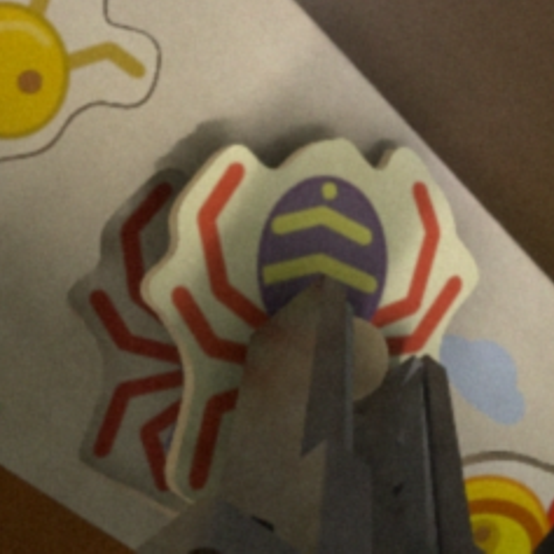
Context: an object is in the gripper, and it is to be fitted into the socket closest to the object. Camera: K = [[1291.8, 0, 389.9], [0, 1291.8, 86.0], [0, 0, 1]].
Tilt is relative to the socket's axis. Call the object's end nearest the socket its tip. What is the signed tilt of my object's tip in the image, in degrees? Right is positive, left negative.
-14°

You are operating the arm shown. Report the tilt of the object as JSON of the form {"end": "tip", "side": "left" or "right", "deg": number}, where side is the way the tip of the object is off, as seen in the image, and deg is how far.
{"end": "tip", "side": "left", "deg": 14}

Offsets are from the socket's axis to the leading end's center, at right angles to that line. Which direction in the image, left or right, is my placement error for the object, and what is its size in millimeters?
Right, 7.7 mm

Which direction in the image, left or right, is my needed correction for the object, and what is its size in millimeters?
Left, 7.7 mm

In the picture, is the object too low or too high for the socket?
It's too high in the picture.

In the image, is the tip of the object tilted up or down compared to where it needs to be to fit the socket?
down

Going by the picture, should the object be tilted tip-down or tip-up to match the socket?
tip-up

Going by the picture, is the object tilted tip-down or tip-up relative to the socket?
tip-down
